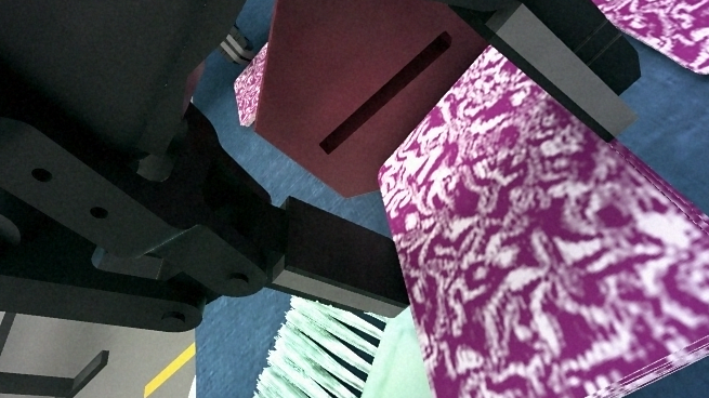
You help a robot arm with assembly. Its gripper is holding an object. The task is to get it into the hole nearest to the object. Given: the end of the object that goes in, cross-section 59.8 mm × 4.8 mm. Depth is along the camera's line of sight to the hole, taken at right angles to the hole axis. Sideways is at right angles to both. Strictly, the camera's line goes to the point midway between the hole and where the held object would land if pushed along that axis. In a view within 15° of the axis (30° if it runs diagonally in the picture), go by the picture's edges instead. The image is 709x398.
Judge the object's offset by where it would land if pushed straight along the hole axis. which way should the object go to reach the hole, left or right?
left
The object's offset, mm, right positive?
13.0 mm
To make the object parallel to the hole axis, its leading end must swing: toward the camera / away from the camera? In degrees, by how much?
away, 3 degrees
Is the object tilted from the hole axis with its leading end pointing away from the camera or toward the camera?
toward
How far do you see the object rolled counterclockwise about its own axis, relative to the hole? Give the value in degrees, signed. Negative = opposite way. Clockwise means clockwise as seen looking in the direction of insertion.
12
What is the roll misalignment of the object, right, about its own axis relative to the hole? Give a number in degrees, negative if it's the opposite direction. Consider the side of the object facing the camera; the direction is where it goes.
-12
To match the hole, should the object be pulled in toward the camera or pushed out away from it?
Pulled in
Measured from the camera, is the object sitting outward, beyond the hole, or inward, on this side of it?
Outward
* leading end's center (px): (433, 115)
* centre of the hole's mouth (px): (381, 97)
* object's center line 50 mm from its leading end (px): (493, 224)
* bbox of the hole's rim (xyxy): [319, 30, 451, 154]
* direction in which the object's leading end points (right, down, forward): [-0.12, -0.60, 0.79]
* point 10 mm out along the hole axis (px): (386, 109)
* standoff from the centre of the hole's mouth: 15.4 mm
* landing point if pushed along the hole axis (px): (422, 95)
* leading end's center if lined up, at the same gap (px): (389, 116)
